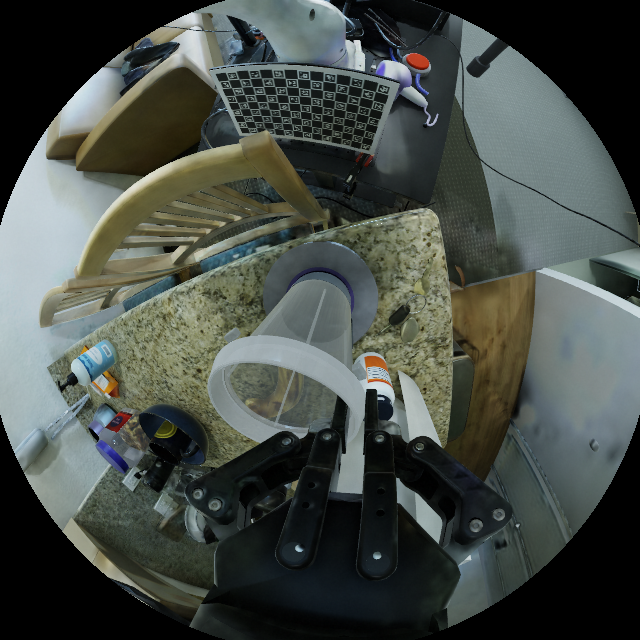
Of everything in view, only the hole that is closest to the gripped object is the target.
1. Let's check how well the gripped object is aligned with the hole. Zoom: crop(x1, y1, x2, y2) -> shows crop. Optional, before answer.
crop(140, 180, 400, 440)
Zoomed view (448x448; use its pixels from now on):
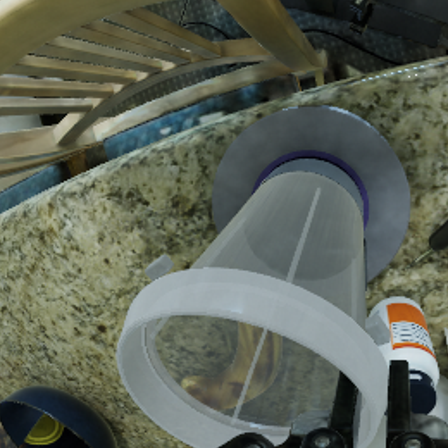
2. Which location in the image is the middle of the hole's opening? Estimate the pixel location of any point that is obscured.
[309, 209]
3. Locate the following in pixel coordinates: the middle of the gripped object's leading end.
[310, 207]
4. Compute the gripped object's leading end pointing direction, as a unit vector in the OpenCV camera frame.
[0.16, -0.52, 0.84]
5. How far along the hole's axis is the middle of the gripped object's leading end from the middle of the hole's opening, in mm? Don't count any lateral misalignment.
Unclear from this far: roughly 0 to 12 mm. A closer look would settle it.
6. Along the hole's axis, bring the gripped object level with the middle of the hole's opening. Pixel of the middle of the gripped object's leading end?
[311, 204]
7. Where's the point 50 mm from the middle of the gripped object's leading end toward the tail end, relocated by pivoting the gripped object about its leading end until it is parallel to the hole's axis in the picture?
[301, 234]
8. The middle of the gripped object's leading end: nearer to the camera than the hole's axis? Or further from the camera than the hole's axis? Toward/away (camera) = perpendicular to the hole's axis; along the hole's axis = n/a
Nearer
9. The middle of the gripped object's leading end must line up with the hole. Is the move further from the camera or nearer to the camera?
Further
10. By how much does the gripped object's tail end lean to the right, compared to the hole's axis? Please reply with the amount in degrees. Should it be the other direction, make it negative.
-1
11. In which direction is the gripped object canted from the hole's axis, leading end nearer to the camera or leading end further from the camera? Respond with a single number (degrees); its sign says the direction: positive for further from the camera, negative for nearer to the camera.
-10
